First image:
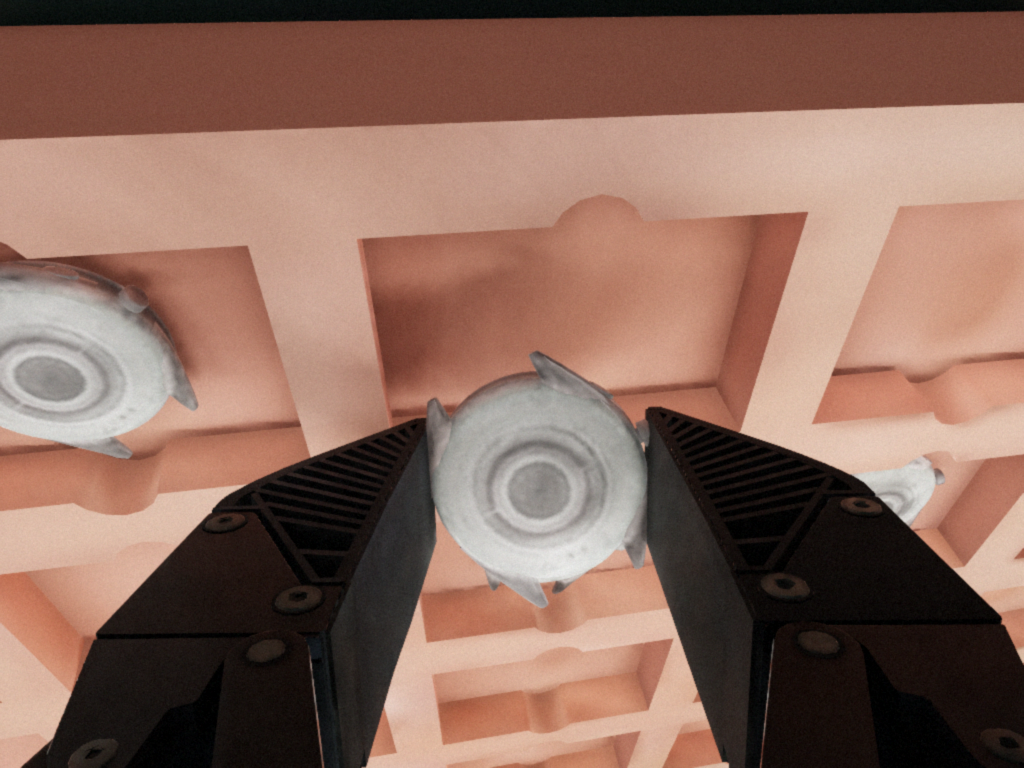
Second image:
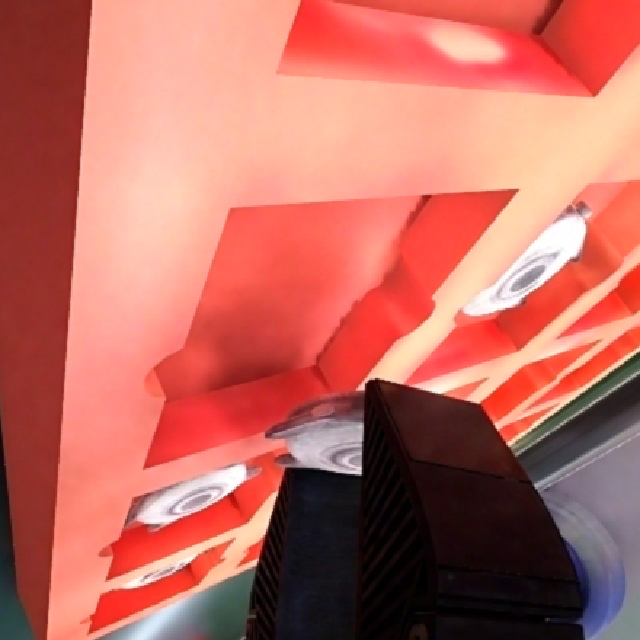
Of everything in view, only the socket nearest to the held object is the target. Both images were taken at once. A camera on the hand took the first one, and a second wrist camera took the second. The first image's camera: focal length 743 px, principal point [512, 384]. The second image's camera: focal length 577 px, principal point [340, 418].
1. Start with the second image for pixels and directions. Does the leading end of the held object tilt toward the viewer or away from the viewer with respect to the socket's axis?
away

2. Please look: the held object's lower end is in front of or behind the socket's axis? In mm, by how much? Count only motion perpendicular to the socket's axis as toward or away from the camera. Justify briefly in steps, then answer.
The second image: leading end at [373, 419], socket at [307, 345]
The first image: leading end at [538, 468], socket at [582, 351]
Let g be the gap along the axis, d the offset away from the second image's camera, and s the offset to the right in the second image
s ≈ 5.0 mm
In the second image it looks 22.9 mm out along the axis: 0.91 g + 0.42 d - 0.01 s = 22.9
In the first image it looks -16.4 mm across the axis (right is positive): -0.96 d + 0.29 s = -16.4
Solving: g = 16.6 mm, d = 18.6 mm
Answer: behind, 18.6 mm

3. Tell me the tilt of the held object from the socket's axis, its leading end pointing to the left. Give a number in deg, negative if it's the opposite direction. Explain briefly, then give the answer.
Leading end at [373, 419]
10 mm back along its center line: [373, 459]
If it were straight, that would be at [394, 455]
The difference has a component of 20.2 px to the left
At about 4.3 px/mm, that's 20.2 / 4.3 = 4.7 mm
Its rear end leans asin(4.7 / 10) = 28° that way, so its leading end points to the right
Answer: -28

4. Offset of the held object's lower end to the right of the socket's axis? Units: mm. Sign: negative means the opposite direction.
+5.0

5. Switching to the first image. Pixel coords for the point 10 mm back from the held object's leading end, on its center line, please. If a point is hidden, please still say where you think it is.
[538, 490]

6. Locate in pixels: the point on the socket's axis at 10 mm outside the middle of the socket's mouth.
[594, 384]

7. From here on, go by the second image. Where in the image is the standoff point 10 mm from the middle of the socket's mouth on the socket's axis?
[328, 383]

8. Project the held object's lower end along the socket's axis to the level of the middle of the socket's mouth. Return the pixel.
[341, 362]

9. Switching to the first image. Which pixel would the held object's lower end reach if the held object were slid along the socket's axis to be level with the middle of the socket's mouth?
[522, 410]
